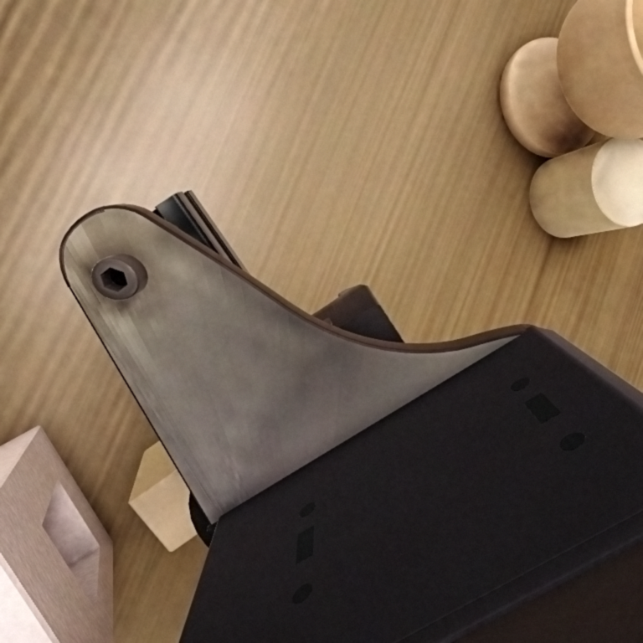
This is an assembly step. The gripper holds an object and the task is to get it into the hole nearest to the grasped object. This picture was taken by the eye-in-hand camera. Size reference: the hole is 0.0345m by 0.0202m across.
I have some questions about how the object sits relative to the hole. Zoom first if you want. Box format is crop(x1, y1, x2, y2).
crop(0, 353, 290, 643)
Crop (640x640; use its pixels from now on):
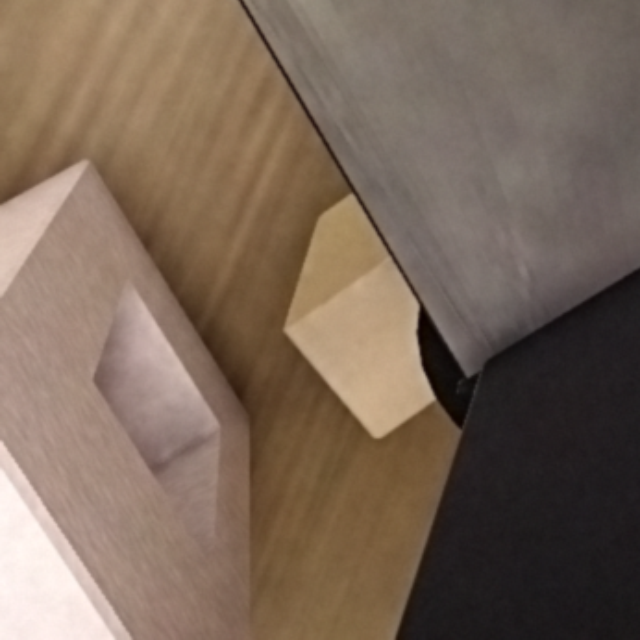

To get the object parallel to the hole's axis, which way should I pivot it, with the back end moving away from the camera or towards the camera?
away

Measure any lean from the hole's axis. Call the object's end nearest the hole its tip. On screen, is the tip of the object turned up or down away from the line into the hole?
down

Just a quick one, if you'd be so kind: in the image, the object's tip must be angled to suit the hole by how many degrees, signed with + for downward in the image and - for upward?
-3°

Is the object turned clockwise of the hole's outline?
No.

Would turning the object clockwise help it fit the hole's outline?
Yes.

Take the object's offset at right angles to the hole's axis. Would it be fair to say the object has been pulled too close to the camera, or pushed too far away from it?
pushed

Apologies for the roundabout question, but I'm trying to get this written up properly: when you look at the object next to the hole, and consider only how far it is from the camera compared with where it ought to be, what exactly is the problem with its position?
It's too far from the camera
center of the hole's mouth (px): (165, 406)
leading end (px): (344, 320)
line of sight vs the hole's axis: 78 degrees
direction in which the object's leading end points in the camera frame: [-0.82, 0.57, -0.04]
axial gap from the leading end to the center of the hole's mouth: 1.8 cm
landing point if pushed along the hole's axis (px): (180, 421)
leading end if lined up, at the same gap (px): (332, 303)
